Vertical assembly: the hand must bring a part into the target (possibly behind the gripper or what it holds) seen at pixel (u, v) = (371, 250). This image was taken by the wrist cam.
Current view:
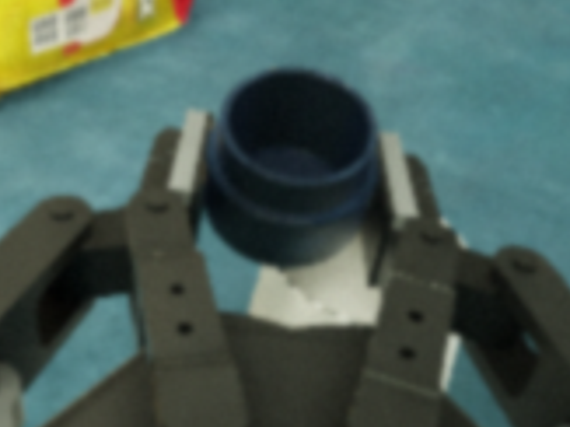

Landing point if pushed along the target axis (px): (279, 229)
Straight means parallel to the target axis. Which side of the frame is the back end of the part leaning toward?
Right
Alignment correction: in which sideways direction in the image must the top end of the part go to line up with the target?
Left
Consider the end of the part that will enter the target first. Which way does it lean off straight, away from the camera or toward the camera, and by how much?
Away from the camera, 15°
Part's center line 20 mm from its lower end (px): (293, 153)
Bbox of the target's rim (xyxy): [275, 191, 470, 324]
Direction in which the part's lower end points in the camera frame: [-0.07, 0.58, 0.81]
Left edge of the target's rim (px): (275, 230)
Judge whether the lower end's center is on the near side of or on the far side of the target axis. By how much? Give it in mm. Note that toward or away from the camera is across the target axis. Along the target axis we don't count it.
Far side, 1 mm
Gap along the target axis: 9 mm
